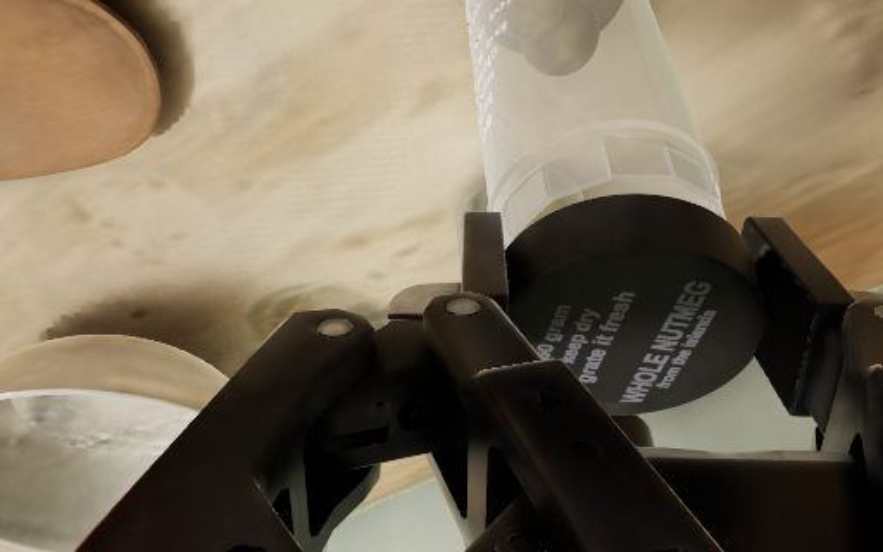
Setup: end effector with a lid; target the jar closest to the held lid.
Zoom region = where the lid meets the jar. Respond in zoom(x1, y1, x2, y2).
zoom(370, 20, 810, 460)
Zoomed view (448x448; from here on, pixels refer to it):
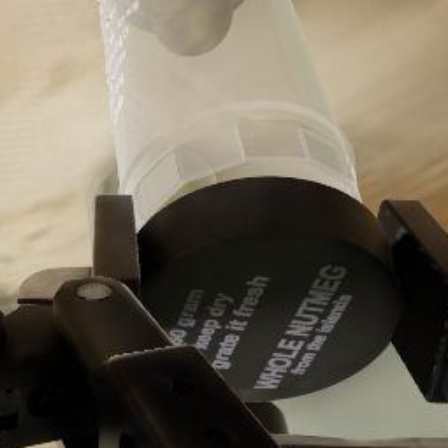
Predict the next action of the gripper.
Tilt the lid's tail end 6° to the right and 4° further from the camera, pivoting on its leading end. Move the lid 6.2 mm nearer to the camera. Then push it straight on.
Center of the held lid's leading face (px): (253, 272)
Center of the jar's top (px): (247, 241)
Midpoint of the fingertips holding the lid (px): (247, 237)
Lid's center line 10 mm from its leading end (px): (259, 313)
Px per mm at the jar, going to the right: 5.4
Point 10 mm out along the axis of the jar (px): (258, 282)
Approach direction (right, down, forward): [-0.07, -0.76, 0.64]
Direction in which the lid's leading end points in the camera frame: [0.04, -0.74, 0.67]
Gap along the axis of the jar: 2.9 mm
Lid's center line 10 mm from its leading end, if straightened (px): (264, 314)
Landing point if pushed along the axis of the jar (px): (250, 261)
